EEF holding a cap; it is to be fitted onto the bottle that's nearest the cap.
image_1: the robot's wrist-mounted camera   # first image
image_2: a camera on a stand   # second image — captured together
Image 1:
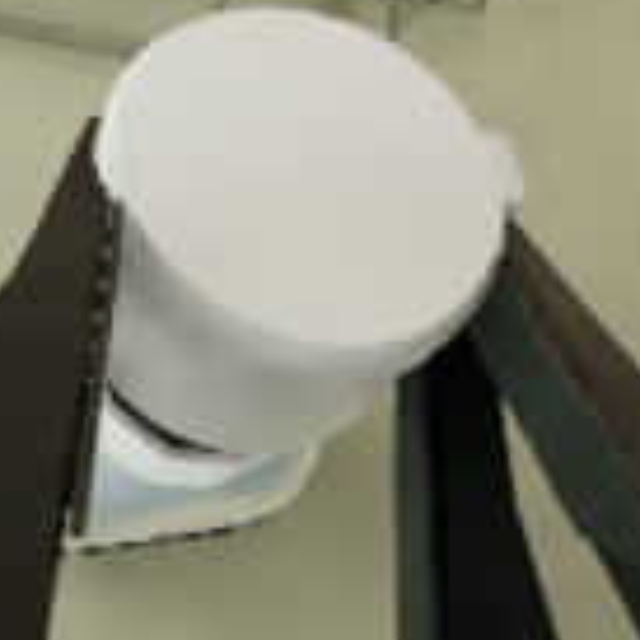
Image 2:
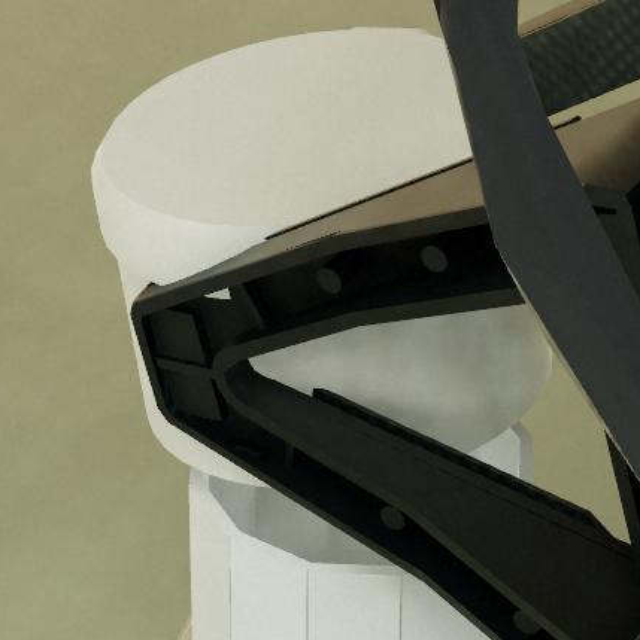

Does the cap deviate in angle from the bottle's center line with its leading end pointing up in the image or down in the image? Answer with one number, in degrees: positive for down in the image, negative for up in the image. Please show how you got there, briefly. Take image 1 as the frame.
Leading end at (238, 293)
30 mm back along its center line: (311, 164)
If it were straight, that would be at (295, 214)
The difference has a component of 53.0 px up in the image
At about 8.96 px/mm, that's 53.0 / 8.96 = 5.9 mm
Its upper end leans asin(5.9 / 30) = 11° that way, so its leading end points down in the image
Answer: 11

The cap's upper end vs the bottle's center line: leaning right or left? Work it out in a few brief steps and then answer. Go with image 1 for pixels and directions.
Leading end at (238, 293)
30 mm back along its center line: (311, 164)
If it were straight, that would be at (295, 214)
The difference has a component of 19.5 px right
At about 9.36 px/mm, that's 19.5 / 9.36 = 2.1 mm
Its upper end leans asin(2.1 / 30) = 4° that way, so its leading end points left
Answer: Right

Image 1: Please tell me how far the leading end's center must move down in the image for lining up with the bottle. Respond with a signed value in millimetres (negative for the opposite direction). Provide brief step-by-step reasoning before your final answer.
Leading end at (238, 293), bottle at (215, 325)
Gap along the axis ≈ 8.0 mm
Pushed straight on, it lands at (226, 309)
Its miss has a component of 16.4 px up in the image
Scale that way ≈ 7.27 px/mm
Offset = 16.4 / 7.27 = 2.3 mm
Answer: 2.3
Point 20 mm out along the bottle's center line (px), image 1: (245, 283)
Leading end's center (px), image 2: (349, 386)
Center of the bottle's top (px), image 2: (361, 460)
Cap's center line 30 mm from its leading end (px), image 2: (309, 132)
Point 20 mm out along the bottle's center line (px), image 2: (363, 311)
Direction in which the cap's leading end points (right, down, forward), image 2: [0.16, 0.85, 0.51]
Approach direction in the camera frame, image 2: [0.02, 0.77, 0.64]
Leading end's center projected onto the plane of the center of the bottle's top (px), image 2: (348, 445)
